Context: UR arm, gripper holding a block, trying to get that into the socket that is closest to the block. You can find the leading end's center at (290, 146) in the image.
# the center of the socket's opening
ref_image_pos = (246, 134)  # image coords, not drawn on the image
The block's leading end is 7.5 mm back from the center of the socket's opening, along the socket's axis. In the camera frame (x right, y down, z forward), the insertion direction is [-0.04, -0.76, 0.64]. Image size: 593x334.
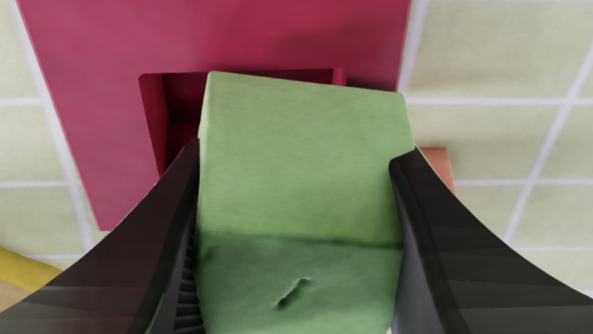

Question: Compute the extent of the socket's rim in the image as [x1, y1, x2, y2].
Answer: [135, 68, 347, 189]
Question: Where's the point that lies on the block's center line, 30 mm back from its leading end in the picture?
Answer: (293, 283)
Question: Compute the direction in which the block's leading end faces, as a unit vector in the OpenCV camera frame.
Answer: [-0.02, -0.70, 0.71]
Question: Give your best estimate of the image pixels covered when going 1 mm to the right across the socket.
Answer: 5.0
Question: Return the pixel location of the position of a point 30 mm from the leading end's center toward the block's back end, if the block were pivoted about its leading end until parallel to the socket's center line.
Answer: (295, 291)
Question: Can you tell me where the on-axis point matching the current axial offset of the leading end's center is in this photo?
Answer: (246, 164)
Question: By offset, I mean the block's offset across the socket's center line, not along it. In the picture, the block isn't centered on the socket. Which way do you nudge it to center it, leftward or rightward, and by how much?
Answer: Leftward, 8.6 mm
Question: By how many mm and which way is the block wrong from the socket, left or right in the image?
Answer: 8.6 mm right
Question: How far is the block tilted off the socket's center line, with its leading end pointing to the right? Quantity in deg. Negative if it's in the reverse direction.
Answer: 1
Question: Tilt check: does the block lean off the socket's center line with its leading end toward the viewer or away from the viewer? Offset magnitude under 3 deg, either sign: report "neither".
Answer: Away
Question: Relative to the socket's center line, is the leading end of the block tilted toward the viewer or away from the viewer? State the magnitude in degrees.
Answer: Away, 5 deg
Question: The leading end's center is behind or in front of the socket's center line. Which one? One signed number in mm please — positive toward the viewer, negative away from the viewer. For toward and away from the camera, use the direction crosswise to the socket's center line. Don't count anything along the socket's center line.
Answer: 5.5
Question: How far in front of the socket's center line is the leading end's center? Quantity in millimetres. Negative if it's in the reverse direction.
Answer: 5.5
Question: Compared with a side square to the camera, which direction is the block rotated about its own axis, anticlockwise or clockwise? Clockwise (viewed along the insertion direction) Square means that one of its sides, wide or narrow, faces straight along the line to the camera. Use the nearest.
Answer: Clockwise
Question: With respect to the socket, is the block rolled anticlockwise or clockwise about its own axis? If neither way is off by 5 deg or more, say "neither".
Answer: Clockwise
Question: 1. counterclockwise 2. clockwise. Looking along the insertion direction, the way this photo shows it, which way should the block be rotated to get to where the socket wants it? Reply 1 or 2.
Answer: 1
